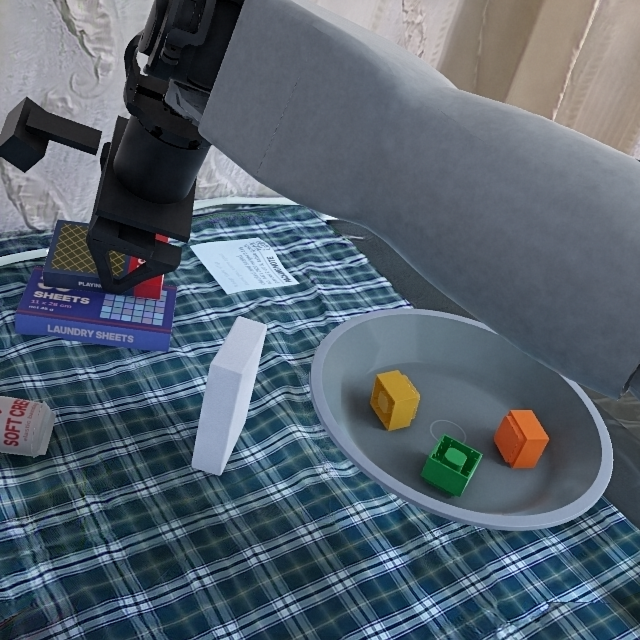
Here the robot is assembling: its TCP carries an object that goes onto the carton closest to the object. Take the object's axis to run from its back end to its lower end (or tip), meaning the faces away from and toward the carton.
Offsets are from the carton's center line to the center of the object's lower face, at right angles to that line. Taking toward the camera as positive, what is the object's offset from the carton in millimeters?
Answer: -32 mm
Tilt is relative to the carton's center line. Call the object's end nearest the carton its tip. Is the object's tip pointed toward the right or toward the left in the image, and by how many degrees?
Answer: Toward the right, 3.0°
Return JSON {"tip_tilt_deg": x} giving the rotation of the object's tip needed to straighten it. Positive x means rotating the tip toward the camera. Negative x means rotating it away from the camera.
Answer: {"tip_tilt_deg": 13.4}
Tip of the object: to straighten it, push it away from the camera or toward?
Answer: Toward
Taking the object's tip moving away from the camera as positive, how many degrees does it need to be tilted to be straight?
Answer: -13.4°
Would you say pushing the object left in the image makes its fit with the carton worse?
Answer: No
